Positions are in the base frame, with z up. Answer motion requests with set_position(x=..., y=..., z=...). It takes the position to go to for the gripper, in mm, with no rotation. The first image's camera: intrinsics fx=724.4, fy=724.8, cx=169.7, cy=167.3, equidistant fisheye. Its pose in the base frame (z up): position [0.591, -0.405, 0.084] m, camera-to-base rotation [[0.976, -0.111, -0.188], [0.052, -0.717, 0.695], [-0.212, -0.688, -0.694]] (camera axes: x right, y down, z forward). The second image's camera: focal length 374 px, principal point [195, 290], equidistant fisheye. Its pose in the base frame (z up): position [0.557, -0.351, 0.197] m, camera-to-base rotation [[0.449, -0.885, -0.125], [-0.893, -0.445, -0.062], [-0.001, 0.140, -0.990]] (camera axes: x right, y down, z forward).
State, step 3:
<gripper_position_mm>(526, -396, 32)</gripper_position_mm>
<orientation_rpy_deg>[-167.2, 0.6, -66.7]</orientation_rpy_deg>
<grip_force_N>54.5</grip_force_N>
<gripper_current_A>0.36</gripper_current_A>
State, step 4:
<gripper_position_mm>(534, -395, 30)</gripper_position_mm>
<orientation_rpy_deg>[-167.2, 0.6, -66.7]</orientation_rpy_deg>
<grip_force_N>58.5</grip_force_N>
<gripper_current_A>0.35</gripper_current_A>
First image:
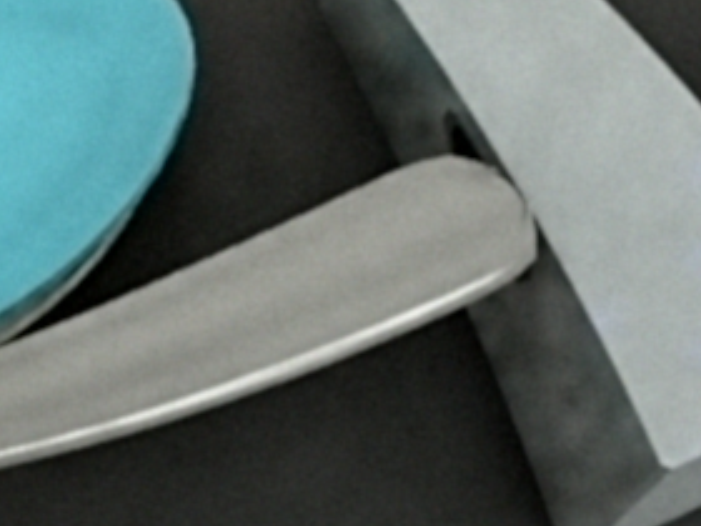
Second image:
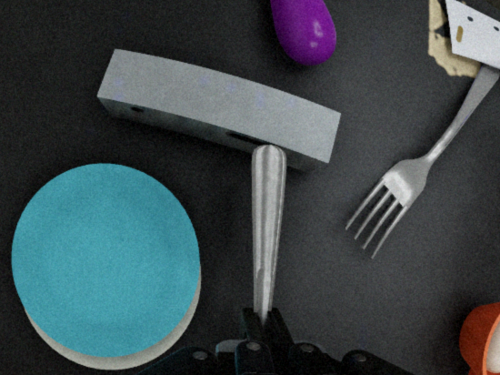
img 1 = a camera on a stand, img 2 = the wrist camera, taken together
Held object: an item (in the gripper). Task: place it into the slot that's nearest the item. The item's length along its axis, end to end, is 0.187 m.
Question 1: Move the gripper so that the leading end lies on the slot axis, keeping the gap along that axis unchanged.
set_position(x=533, y=-387, z=20)

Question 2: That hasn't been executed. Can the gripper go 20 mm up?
set_position(x=534, y=-395, z=50)

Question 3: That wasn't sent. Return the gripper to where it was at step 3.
set_position(x=526, y=-396, z=32)
